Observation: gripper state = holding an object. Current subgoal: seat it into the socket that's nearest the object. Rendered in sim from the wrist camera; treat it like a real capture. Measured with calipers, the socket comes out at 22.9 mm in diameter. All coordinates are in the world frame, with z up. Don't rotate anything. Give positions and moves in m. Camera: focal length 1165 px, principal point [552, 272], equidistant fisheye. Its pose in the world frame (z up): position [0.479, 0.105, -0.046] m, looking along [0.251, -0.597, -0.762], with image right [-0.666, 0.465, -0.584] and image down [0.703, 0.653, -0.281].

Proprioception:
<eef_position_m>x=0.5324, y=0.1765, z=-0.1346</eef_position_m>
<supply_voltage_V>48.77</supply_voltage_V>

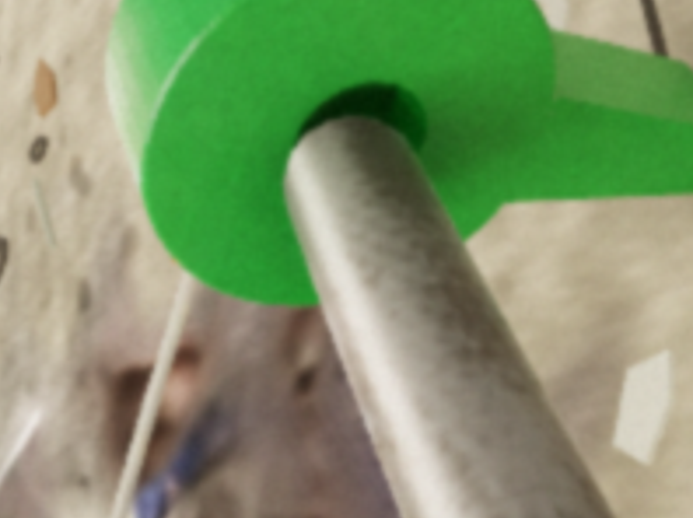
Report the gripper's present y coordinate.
0.1765
